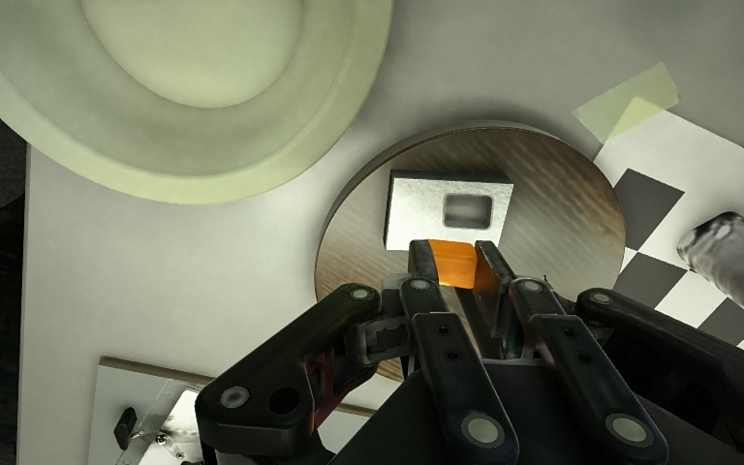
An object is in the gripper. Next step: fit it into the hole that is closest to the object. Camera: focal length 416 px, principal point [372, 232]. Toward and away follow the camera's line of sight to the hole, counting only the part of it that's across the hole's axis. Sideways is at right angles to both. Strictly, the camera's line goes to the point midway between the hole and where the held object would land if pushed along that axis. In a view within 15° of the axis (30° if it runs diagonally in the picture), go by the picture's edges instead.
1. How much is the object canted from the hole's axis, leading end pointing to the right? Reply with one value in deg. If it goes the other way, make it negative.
9
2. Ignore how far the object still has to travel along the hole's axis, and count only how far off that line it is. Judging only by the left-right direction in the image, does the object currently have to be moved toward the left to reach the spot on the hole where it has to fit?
No
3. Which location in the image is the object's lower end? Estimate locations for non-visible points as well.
[447, 254]
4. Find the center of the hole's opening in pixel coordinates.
[468, 212]
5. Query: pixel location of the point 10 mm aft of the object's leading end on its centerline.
[448, 269]
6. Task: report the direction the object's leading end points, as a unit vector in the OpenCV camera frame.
[0.09, -0.52, 0.85]
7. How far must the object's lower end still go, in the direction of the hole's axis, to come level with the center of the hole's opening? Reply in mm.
28 mm
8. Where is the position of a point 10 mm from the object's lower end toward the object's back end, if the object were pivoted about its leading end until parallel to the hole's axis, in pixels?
[452, 268]
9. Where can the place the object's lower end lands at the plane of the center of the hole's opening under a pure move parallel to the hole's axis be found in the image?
[434, 224]
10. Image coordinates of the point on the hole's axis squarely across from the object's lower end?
[486, 241]
